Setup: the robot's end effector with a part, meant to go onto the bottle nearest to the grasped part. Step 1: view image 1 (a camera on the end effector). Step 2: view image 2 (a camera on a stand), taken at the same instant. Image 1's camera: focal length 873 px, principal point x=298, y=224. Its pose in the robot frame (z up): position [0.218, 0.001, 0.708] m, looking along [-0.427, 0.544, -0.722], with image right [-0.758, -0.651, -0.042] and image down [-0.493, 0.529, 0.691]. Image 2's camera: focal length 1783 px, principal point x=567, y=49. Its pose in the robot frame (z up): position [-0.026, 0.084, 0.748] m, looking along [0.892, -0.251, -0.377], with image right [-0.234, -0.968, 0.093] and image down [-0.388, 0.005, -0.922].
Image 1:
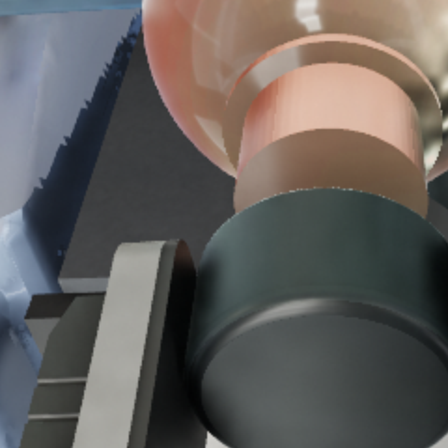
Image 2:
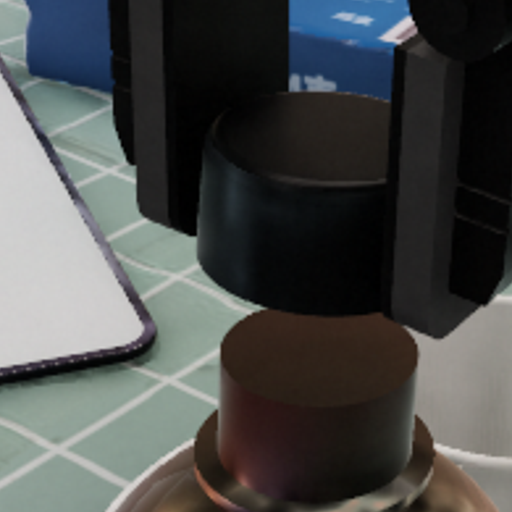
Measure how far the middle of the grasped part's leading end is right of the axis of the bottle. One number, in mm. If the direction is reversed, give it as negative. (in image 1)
-0.1

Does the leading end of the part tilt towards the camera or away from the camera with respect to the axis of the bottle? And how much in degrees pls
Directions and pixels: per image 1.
Away, 2°

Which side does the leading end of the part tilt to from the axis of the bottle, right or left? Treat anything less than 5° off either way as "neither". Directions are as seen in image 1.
neither

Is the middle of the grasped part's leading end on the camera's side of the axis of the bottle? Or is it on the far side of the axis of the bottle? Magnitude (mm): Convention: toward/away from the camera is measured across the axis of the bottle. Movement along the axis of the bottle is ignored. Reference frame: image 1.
Far side, 0.4 mm

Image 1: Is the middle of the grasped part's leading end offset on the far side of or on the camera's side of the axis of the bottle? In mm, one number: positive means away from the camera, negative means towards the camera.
0.4
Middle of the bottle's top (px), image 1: x=330, y=206
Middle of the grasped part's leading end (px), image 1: x=327, y=287
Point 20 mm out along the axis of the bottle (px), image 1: x=327, y=326
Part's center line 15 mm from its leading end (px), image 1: x=326, y=389
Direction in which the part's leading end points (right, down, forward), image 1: [0.03, -0.66, 0.75]
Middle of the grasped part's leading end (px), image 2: x=321, y=256
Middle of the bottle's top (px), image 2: x=320, y=350
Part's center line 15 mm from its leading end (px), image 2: x=331, y=145
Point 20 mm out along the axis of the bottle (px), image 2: x=326, y=210
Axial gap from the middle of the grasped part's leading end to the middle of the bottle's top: 13.8 mm
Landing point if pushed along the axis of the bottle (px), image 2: x=317, y=351
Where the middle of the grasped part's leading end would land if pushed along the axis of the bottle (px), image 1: x=329, y=208

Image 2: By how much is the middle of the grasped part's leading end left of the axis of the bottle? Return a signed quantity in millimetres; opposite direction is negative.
0.3

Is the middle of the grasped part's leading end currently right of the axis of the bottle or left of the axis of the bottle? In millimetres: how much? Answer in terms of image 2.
Left, 0.3 mm
